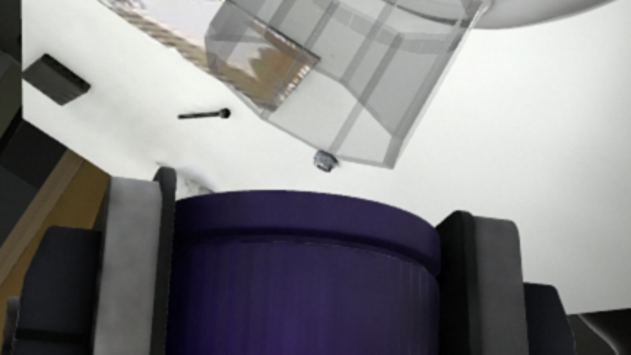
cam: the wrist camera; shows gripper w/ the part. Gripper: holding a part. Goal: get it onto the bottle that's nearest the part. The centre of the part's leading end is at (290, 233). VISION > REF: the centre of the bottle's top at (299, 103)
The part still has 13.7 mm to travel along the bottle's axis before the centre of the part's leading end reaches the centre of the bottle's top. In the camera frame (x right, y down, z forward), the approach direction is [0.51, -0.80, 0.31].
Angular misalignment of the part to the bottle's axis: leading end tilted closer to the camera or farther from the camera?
farther

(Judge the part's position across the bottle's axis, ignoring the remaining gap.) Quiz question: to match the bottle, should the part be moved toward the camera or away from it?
Away from it

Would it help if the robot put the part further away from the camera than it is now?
Yes

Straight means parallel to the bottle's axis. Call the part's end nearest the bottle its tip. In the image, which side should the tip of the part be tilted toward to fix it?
Right

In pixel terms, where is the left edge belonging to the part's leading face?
(141, 218)

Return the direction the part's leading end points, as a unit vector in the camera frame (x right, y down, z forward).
[0.06, -0.92, 0.38]

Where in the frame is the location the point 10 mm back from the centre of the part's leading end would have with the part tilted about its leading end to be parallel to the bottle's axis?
(244, 312)

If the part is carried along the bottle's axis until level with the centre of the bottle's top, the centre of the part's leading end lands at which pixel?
(351, 130)
